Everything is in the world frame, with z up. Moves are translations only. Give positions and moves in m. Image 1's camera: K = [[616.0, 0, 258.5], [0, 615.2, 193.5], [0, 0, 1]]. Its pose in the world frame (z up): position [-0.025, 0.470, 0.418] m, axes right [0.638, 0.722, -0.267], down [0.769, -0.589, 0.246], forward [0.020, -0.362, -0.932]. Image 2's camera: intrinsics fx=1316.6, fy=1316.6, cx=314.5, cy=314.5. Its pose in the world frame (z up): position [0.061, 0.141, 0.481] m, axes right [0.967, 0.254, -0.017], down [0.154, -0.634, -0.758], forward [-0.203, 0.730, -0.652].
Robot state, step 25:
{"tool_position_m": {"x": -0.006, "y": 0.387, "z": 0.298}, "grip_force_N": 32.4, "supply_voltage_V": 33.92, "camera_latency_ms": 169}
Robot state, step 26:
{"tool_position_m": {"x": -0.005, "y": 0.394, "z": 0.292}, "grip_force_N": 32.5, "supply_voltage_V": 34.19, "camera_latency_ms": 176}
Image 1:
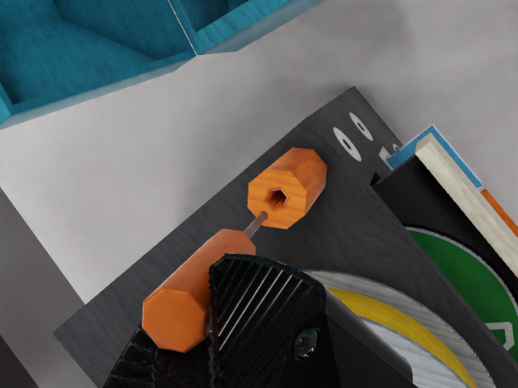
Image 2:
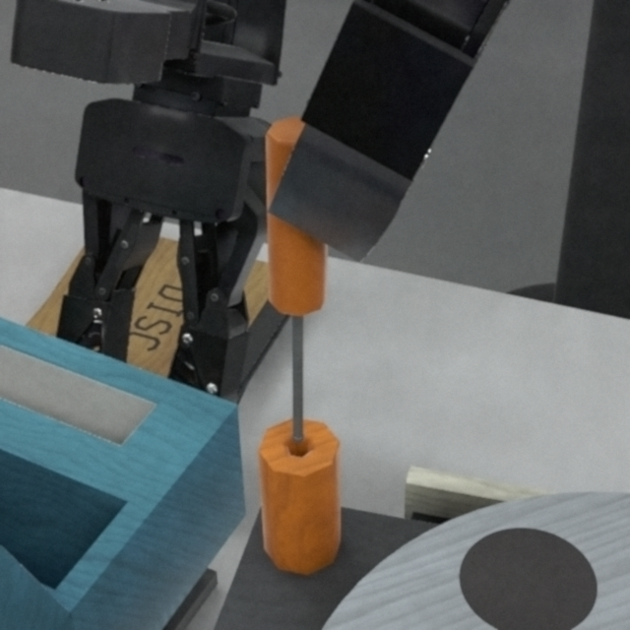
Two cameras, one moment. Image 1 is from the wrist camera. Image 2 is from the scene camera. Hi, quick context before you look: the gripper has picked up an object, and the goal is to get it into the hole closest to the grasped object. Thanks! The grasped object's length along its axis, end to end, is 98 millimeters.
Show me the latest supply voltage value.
34.19 V
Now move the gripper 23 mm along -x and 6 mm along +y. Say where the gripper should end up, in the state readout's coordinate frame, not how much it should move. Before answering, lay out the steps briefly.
Now at {"x": -0.005, "y": 0.394, "z": 0.292}
Move by {"x": -0.023, "y": 0.006, "z": 0.000}
x: -0.005 - 0.023 = -0.028
y: 0.394 + 0.006 = 0.400
z: 0.292 + 0.000 = 0.292
Answer: {"x": -0.028, "y": 0.400, "z": 0.292}
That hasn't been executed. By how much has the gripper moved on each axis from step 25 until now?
{"x": 0.001, "y": 0.007, "z": -0.006}
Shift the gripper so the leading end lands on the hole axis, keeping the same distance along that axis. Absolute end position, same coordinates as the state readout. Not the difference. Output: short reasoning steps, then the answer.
Now at {"x": -0.005, "y": 0.394, "z": 0.292}
Move by {"x": -0.001, "y": 0.005, "z": 0.000}
x: -0.005 - 0.001 = -0.006
y: 0.394 + 0.005 = 0.399
z: 0.292 + 0.000 = 0.292
Answer: {"x": -0.006, "y": 0.399, "z": 0.292}
